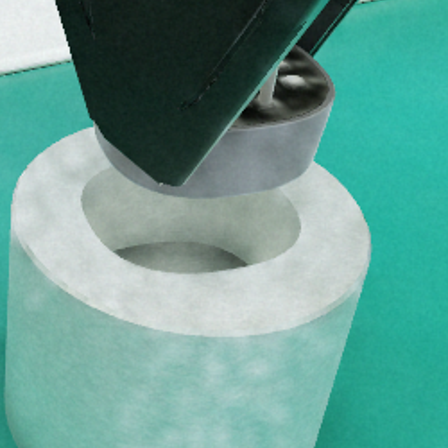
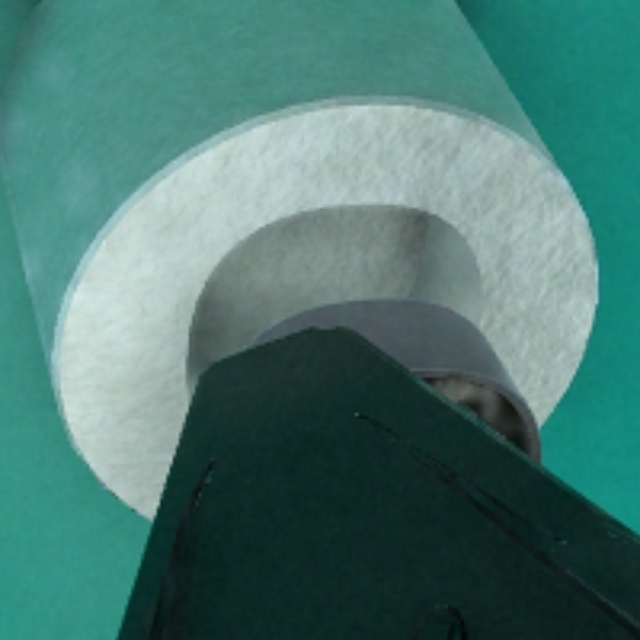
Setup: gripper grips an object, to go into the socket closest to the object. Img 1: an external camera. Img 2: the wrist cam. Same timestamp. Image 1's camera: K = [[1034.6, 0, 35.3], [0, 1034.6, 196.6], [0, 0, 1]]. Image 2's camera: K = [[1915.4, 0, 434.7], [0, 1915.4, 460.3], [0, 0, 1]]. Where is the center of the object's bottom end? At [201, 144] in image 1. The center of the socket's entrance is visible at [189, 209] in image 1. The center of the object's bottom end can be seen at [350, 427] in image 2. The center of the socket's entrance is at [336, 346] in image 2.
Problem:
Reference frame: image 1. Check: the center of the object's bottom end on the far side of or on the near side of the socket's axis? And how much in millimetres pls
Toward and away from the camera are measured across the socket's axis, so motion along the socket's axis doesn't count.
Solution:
2 mm to the near side
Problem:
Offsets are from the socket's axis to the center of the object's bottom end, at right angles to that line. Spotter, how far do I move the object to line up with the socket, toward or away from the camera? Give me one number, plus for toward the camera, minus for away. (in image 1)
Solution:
-2 mm
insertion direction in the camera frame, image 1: [-0.04, 0.81, 0.59]
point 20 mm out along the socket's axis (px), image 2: [402, 503]
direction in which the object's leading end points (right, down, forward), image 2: [-0.28, -0.65, 0.71]
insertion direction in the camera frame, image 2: [-0.29, -0.64, 0.71]
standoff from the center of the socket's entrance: 12 mm
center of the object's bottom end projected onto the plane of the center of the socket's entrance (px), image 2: [314, 339]
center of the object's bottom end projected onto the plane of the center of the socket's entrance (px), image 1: [189, 219]
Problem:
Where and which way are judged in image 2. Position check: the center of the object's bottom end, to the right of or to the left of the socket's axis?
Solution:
left
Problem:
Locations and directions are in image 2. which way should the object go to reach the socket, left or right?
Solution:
right
